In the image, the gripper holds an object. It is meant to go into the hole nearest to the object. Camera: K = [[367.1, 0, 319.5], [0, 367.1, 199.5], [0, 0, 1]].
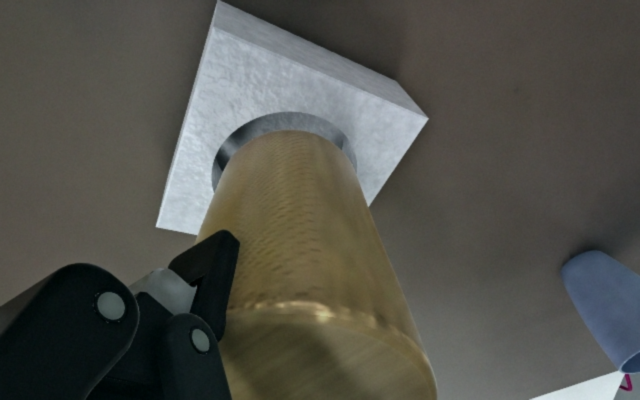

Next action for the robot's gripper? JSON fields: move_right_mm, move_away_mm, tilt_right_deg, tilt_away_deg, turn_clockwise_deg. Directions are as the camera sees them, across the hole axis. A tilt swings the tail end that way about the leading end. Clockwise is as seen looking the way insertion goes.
{"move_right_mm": -0.3, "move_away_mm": -4.7, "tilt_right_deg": 5, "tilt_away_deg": 12, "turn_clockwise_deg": 0}
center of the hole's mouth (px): x=286, y=179
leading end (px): x=290, y=196
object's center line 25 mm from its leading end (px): x=290, y=218
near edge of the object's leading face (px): x=279, y=129
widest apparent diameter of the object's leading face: 138 px
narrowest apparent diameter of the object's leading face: 123 px
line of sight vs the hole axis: 36.3°
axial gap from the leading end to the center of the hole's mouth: 10.3 mm
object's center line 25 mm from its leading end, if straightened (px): x=295, y=225
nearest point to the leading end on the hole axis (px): x=288, y=189
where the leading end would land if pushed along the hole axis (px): x=288, y=185
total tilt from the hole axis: 12.7°
